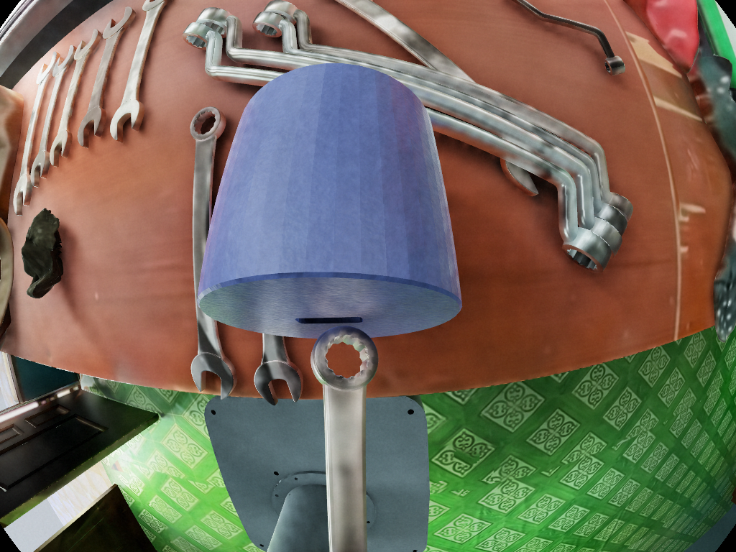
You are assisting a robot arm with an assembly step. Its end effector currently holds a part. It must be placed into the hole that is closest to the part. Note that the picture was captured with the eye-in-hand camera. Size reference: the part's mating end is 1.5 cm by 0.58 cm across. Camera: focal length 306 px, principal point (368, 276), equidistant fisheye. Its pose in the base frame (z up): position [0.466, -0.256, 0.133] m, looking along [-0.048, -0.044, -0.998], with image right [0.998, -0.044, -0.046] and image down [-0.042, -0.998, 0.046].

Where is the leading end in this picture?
(344, 327)

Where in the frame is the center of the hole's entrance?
(329, 320)

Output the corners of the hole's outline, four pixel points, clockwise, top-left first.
(293, 318), (361, 316), (363, 322), (300, 323)

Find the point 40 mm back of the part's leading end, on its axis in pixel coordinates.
(347, 503)

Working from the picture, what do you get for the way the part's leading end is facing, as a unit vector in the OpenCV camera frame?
[-0.03, -0.89, 0.46]

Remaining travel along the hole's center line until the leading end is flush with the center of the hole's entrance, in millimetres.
1.7 mm

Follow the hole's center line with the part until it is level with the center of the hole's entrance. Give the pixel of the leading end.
(344, 320)

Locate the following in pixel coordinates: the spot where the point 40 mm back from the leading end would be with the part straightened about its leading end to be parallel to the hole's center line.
(347, 496)

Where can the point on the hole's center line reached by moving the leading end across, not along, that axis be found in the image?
(329, 327)

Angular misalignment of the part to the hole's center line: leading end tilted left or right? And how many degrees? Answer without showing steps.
0°

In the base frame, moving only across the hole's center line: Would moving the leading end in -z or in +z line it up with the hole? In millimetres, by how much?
+z, 0.2 mm

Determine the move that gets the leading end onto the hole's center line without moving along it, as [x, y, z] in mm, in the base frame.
[-3.5, 0.1, 0.2]

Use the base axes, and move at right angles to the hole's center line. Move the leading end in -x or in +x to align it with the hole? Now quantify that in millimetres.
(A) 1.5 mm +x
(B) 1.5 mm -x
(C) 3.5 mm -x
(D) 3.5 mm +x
C

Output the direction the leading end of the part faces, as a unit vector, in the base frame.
[-0.02, 0.87, -0.50]

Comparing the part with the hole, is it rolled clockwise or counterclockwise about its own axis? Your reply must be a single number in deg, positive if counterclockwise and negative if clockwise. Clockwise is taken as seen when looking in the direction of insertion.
-19

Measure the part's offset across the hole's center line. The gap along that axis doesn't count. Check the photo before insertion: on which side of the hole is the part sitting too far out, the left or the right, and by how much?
The right, 3.5 mm

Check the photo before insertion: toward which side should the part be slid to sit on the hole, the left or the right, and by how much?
The left, 3.5 mm

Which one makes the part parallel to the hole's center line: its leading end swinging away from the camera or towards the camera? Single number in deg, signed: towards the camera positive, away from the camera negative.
7
